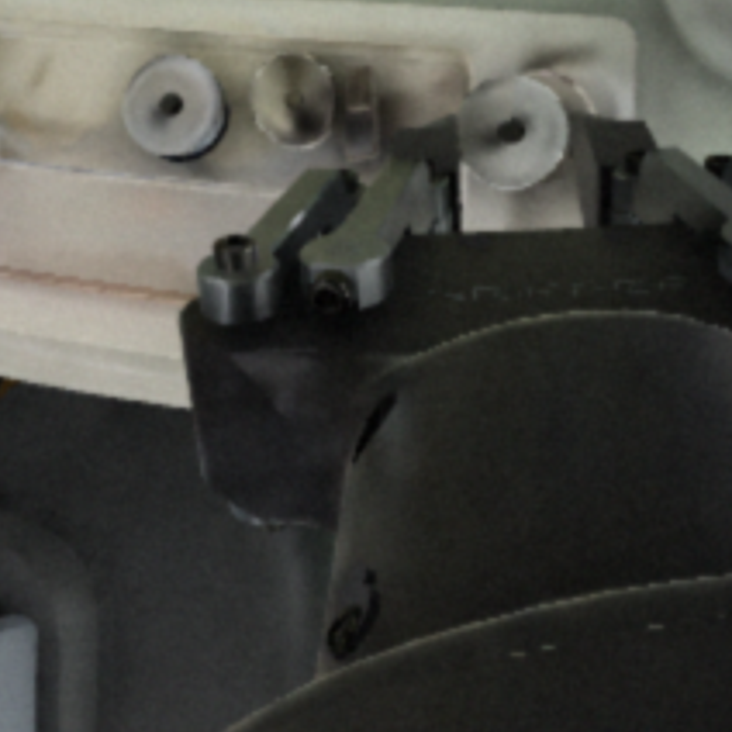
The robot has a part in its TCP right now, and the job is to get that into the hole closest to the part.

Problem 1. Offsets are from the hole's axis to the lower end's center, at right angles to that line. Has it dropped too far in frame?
Yes
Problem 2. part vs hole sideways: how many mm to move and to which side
7.4 mm, right
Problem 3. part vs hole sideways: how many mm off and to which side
7.4 mm, left
